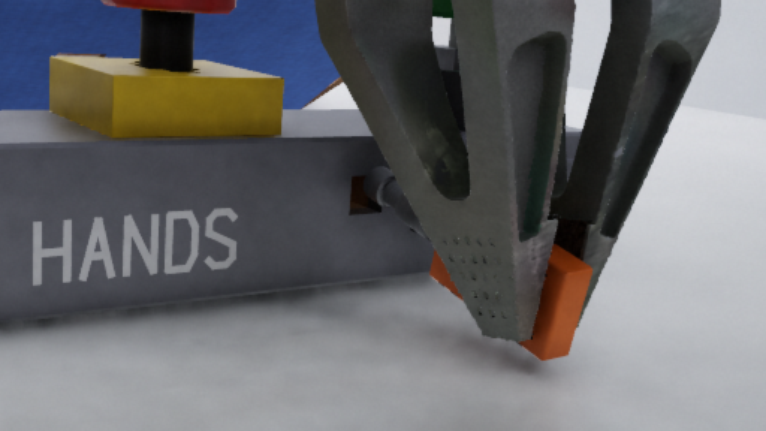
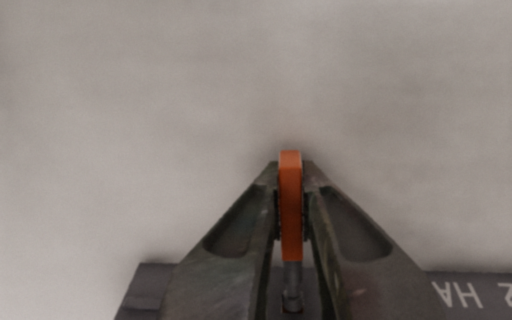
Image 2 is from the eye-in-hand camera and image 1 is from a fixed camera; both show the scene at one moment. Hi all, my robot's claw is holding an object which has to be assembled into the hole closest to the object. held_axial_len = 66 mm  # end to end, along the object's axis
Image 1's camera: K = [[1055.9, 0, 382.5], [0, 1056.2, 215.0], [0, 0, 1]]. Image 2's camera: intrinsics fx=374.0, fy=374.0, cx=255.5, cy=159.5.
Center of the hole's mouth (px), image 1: [366, 194]
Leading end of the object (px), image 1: [375, 181]
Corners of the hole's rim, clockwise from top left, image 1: [351, 176], [384, 174], [381, 212], [348, 215]
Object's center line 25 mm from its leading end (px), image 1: [439, 225]
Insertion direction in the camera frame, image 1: [-0.57, -0.22, 0.79]
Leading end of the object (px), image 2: [293, 306]
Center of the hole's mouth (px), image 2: [292, 303]
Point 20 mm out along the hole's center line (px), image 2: [292, 271]
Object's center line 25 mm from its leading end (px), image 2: [292, 255]
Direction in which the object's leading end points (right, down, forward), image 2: [0.05, 0.94, 0.33]
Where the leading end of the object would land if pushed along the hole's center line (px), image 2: [293, 312]
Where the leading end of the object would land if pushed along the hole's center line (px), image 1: [366, 177]

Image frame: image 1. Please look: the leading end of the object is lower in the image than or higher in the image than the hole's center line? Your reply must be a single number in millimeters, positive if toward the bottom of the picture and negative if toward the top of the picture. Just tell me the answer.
-3.8

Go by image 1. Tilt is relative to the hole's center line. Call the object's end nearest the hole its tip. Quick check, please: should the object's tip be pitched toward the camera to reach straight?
No

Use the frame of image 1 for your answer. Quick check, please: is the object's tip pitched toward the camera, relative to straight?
Yes

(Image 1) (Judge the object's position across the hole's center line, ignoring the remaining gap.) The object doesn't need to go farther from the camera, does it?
Yes, it does.

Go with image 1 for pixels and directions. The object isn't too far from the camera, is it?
No, it isn't.

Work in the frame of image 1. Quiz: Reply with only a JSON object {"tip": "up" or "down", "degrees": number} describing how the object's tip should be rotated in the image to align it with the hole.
{"tip": "down", "degrees": 11}

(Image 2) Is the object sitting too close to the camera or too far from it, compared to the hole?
Too close

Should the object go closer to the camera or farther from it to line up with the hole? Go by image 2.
Farther

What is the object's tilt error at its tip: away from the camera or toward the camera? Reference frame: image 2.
The tip is off by 12° toward the camera.

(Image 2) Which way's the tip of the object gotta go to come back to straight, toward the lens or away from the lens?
Away
